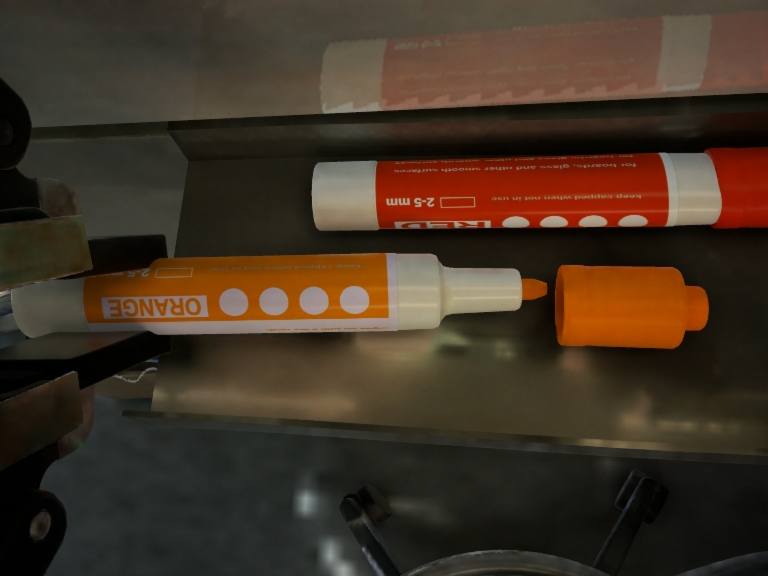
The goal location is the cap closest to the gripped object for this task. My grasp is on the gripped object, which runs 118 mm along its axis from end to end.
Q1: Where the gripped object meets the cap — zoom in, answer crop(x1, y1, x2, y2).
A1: crop(400, 190, 600, 390)
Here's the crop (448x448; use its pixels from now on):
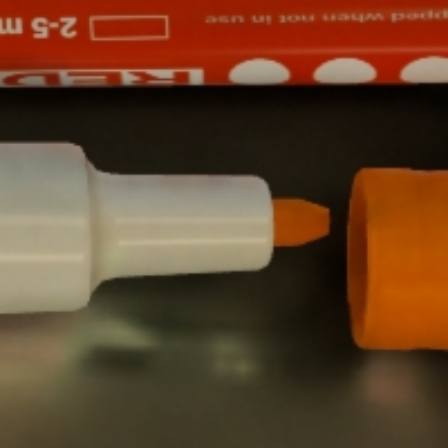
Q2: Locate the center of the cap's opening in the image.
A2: (357, 258)
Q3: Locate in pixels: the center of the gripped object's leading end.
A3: (327, 221)
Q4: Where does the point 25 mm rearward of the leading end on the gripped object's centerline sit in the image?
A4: (78, 229)
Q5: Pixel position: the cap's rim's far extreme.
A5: (349, 257)
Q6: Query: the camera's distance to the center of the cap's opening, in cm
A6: 15.4 cm
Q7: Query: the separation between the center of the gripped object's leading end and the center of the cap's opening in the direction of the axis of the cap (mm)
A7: 3.0 mm
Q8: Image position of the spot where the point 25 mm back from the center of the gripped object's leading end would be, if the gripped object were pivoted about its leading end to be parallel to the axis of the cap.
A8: (77, 218)
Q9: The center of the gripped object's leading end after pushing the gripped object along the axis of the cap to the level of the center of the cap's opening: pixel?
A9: (358, 221)
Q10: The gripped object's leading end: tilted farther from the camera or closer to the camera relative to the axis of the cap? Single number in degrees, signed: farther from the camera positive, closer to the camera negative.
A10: 8.9
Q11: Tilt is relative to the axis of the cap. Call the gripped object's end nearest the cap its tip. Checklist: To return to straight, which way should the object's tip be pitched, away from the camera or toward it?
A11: The tip should be pitched 8.9° toward the camera.
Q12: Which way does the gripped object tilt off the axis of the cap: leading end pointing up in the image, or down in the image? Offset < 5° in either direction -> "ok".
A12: ok
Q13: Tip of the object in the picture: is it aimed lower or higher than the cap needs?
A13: higher
